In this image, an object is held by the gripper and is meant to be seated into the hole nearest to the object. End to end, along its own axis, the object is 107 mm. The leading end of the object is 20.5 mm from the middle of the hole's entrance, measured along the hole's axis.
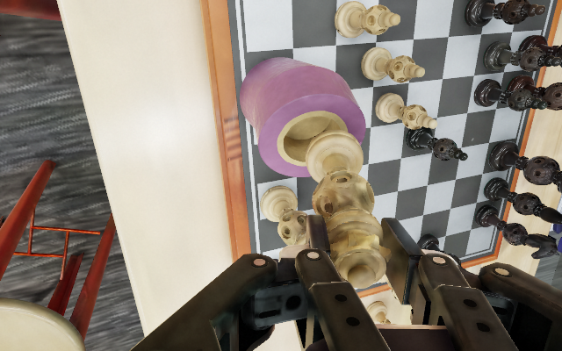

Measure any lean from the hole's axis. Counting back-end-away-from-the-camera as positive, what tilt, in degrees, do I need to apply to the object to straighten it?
20.5 degrees

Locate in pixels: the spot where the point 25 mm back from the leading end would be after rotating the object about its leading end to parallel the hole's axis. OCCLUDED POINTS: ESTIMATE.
(344, 185)

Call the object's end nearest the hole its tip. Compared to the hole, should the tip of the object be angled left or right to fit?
Left.

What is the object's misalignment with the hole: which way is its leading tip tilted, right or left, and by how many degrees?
Right, 2.4 degrees

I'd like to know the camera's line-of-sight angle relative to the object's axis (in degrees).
27.3

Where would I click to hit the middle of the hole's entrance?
(312, 140)

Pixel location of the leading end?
(333, 156)

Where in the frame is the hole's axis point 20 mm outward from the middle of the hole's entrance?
(319, 161)

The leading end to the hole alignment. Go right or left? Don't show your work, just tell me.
left

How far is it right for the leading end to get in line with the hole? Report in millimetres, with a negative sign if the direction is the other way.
-9

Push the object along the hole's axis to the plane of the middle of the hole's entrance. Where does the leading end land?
(325, 135)
